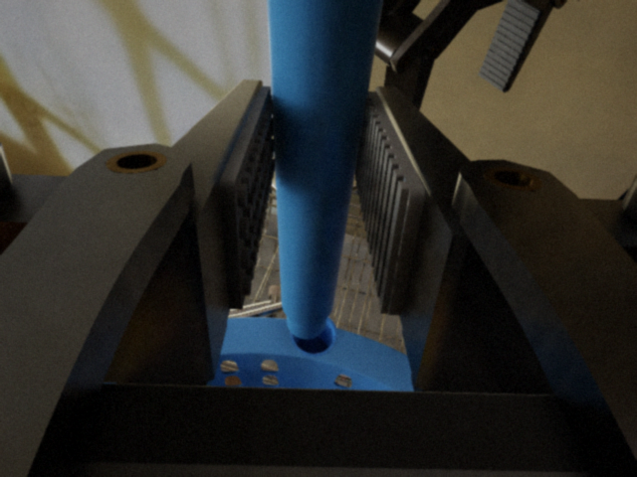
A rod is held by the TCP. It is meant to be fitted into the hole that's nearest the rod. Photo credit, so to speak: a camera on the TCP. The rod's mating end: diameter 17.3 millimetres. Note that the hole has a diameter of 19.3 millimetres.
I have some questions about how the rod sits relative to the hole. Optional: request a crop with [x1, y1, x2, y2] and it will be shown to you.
[240, 250, 400, 410]
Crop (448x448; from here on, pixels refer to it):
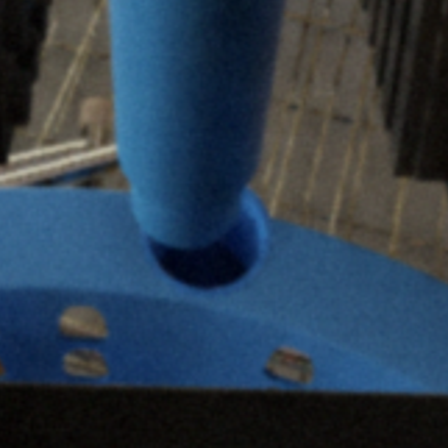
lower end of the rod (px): (186, 199)
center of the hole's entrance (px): (206, 232)
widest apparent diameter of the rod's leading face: 109 px
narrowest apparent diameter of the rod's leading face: 100 px
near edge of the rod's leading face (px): (181, 250)
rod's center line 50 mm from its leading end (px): (196, 22)
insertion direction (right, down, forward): [-0.06, 0.58, 0.81]
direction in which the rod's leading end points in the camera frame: [-0.05, 0.60, 0.80]
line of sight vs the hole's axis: 23°
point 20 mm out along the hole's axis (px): (212, 180)
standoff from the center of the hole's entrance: 16 mm
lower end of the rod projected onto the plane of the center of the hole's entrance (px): (183, 240)
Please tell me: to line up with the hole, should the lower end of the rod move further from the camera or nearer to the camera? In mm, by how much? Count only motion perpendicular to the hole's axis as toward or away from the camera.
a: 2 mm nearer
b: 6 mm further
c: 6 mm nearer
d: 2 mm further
d
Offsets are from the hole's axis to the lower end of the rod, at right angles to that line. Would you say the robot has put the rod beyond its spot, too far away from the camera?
No
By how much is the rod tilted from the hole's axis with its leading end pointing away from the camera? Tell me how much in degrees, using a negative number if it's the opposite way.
-1
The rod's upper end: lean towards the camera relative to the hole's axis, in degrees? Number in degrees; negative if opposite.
-1
